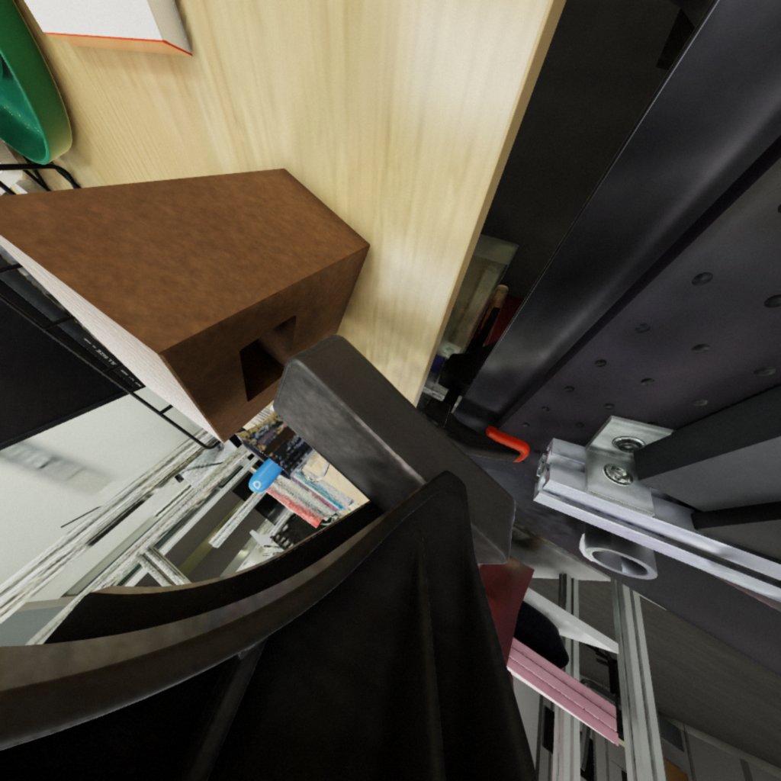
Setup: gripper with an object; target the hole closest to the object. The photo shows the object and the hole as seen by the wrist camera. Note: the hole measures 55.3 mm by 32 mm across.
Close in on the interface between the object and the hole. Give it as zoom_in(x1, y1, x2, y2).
zoom_in(210, 150, 610, 550)
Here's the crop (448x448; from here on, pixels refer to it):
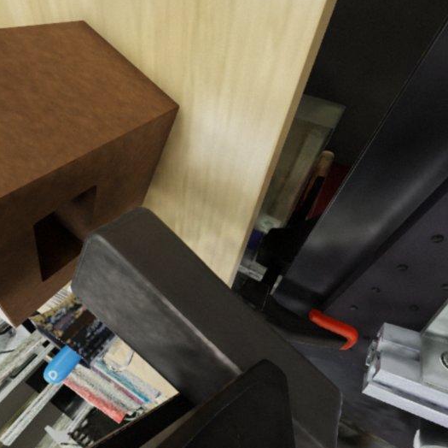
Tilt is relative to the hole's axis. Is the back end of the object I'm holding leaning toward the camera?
Yes.
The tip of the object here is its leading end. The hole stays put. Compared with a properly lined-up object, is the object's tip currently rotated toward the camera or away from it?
The tip is rotated 3° away from the camera.
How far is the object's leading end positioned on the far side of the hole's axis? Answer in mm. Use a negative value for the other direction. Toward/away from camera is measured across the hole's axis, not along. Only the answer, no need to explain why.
-3.7
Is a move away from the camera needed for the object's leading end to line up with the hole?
Yes
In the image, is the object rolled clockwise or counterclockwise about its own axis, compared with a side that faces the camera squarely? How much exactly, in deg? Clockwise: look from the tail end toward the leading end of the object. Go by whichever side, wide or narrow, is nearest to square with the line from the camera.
34 deg clockwise
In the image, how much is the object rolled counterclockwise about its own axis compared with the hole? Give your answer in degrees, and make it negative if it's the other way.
-10
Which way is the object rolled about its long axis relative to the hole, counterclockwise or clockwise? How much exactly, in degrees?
10 deg clockwise
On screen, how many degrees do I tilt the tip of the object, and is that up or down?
5°, down
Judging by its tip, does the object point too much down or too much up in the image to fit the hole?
up
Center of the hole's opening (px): [67, 239]
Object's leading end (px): [100, 247]
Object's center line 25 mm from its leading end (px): [139, 284]
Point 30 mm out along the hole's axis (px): [118, 280]
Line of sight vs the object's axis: 72 deg
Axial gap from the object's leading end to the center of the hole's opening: 14.5 mm
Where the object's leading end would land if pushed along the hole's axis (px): [75, 226]
